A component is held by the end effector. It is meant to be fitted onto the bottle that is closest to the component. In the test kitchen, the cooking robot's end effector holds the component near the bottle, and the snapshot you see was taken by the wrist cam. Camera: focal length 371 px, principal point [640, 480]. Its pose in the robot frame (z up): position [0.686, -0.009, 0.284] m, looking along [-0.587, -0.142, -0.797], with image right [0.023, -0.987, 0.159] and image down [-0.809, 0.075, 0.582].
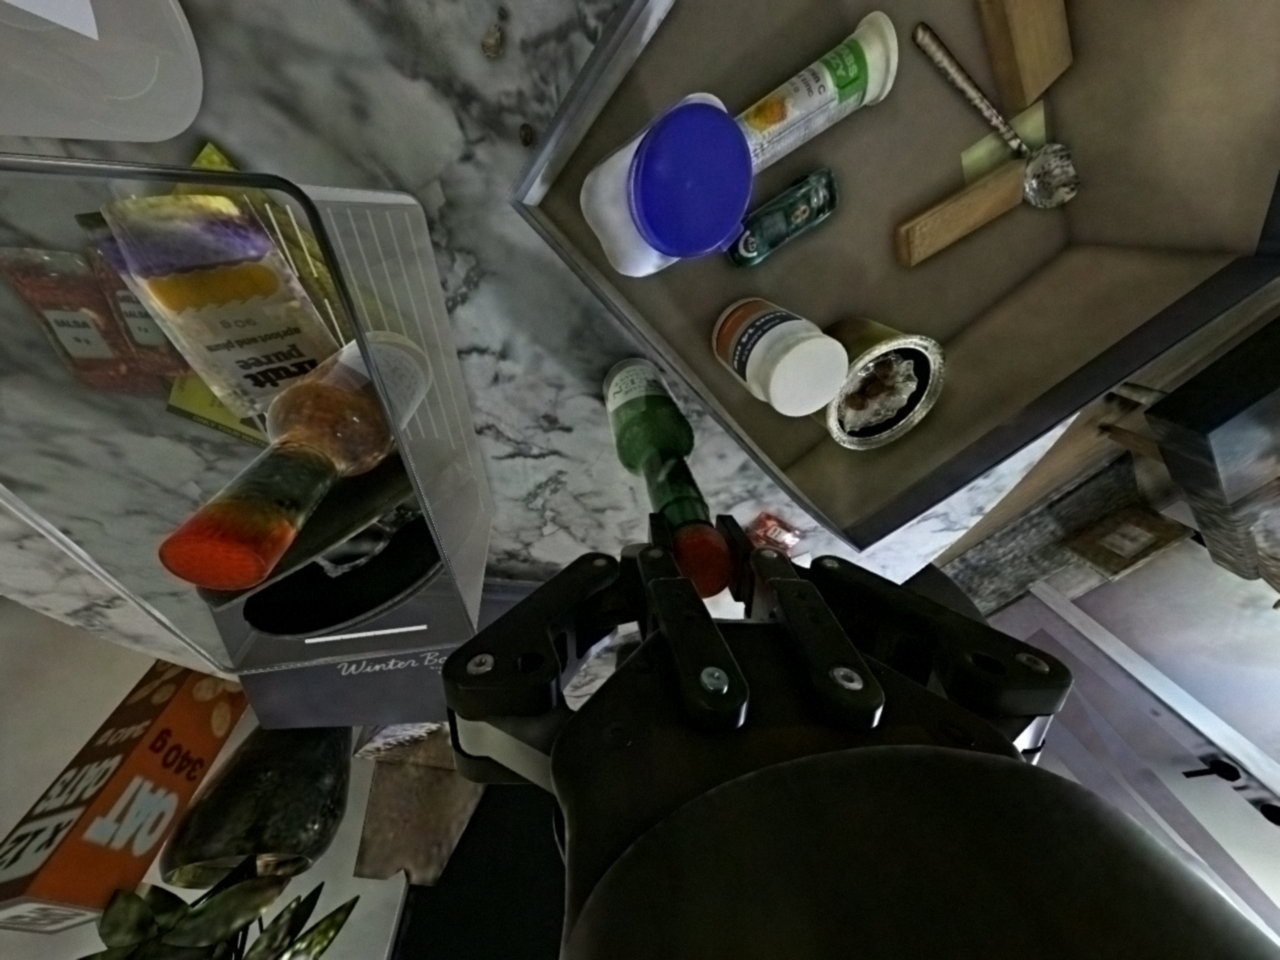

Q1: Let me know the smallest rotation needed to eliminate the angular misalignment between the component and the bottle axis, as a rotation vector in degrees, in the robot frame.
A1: [7, -18, 0]
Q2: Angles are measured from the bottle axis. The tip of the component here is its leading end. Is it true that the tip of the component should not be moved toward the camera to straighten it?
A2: No
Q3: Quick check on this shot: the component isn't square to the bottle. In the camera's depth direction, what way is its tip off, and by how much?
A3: Away from the camera, 19°
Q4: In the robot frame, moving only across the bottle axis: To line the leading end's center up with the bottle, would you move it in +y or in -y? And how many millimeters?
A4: -y, 0.3 mm
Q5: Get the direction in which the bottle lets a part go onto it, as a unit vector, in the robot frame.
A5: [0.00, 0.00, -1.00]
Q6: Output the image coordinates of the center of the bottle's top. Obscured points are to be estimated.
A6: [690, 538]
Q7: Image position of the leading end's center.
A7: [695, 551]
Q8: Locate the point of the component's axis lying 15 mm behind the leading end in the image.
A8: [702, 571]
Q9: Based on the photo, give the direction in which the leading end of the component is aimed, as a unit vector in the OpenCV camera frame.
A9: [-0.04, -0.30, 0.95]
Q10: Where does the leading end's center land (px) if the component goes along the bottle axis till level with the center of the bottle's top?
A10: [690, 538]
